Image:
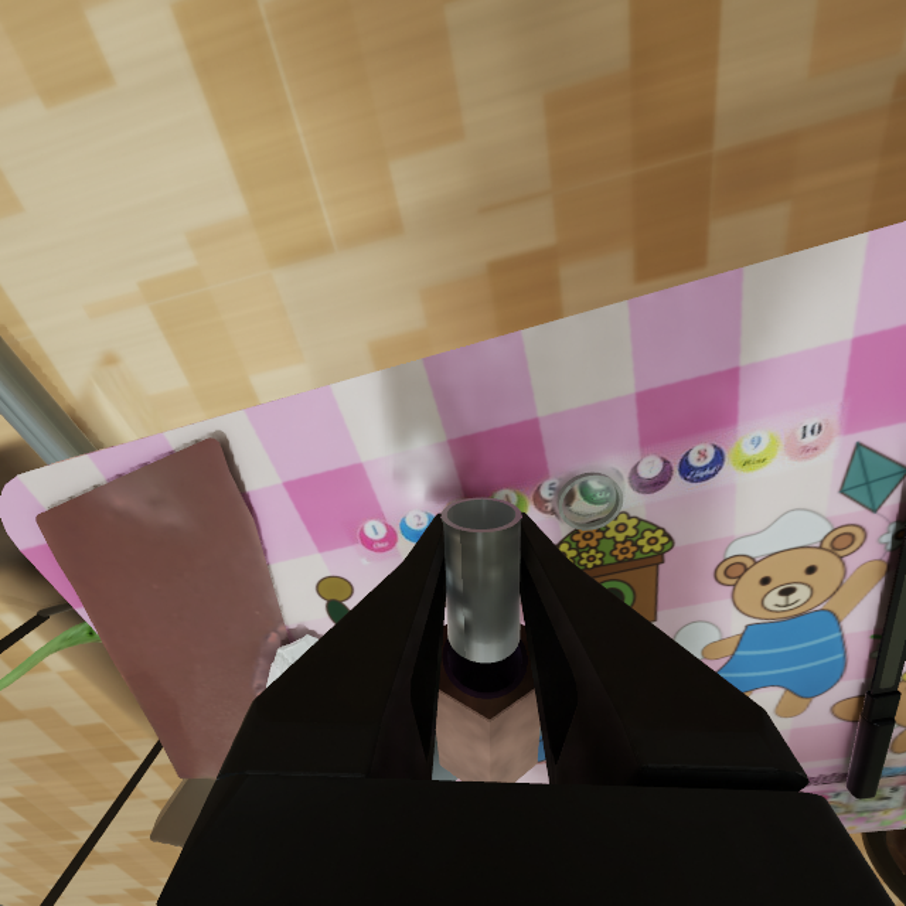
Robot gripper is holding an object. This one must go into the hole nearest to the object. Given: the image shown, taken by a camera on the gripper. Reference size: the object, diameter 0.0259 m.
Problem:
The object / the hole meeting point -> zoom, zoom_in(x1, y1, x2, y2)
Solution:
zoom_in(360, 450, 610, 700)
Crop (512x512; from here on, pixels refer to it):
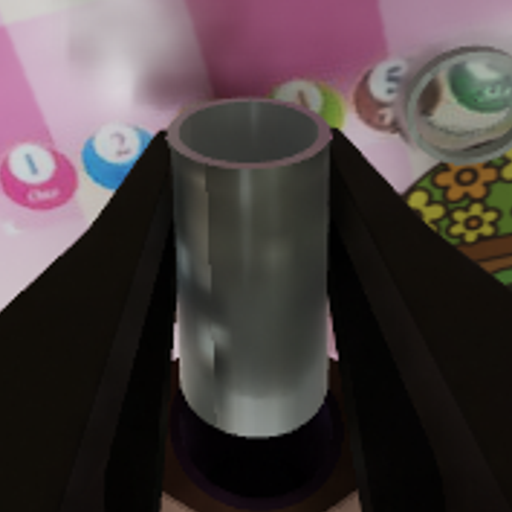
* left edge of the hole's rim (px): (180, 416)
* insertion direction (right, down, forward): [0.05, 0.92, 0.38]
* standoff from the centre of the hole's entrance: 0.0069 m
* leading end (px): (253, 373)
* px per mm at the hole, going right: 5.7

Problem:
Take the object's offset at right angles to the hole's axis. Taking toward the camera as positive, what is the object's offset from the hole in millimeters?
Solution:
-3.5 mm

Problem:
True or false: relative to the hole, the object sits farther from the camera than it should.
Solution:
True

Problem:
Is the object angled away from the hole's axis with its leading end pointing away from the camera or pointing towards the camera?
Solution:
towards

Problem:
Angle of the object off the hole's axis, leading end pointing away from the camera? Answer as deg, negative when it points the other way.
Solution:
-7
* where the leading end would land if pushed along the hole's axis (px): (253, 400)
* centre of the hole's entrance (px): (255, 418)
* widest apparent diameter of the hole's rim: 153 px
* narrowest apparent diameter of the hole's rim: 142 px

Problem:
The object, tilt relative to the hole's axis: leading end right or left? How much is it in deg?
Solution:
0°
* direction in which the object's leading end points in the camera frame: [0.04, 0.97, 0.26]
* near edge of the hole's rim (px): (256, 498)
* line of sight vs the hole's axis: 36°
